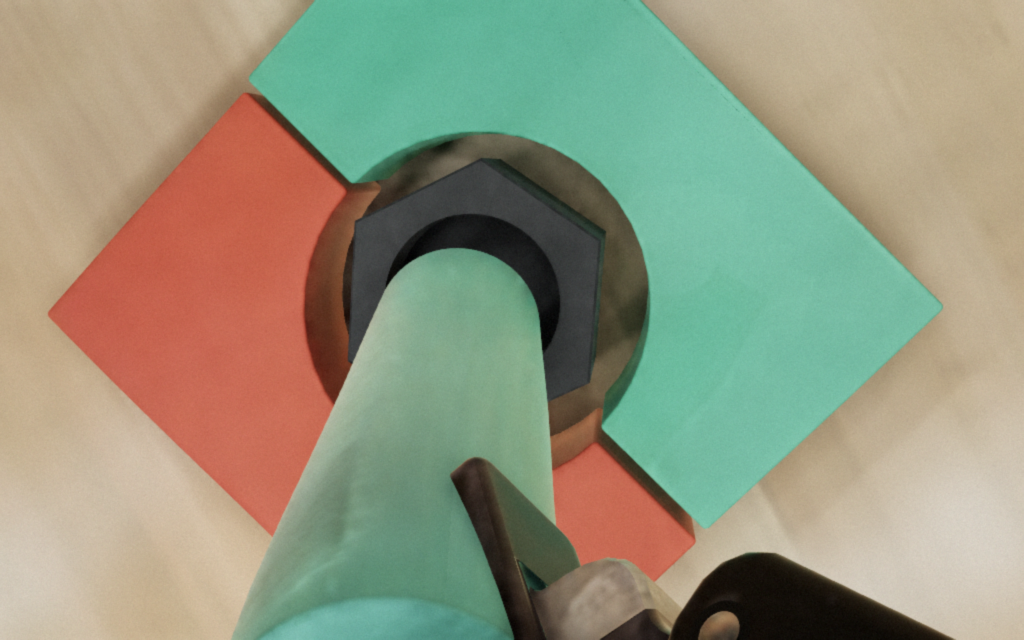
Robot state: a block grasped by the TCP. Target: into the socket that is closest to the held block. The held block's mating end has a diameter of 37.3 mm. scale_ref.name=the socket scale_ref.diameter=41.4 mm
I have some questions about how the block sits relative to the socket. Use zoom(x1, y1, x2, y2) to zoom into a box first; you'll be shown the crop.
zoom(150, 40, 750, 640)
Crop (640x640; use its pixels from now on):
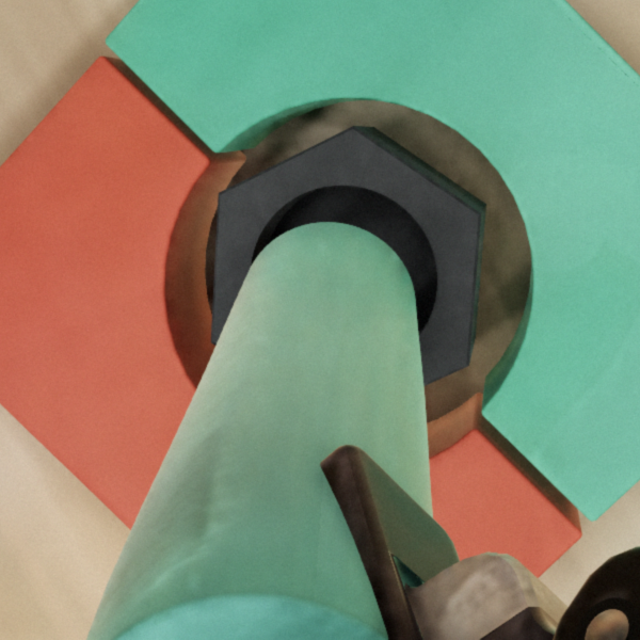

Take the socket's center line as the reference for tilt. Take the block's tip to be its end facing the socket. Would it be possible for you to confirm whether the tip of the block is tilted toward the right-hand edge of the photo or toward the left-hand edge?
It is tilted toward the left-hand edge.

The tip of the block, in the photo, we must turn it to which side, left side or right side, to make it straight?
right

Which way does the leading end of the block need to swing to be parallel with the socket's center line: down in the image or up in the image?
down

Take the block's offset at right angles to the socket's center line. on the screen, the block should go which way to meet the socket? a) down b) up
b

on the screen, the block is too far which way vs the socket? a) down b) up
a

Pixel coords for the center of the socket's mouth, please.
[343, 279]

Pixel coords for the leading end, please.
[329, 304]

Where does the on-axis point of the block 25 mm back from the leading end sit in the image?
[323, 341]

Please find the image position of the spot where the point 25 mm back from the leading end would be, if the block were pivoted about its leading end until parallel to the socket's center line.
[308, 322]

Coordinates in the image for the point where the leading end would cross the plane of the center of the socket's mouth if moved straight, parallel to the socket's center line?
[333, 300]
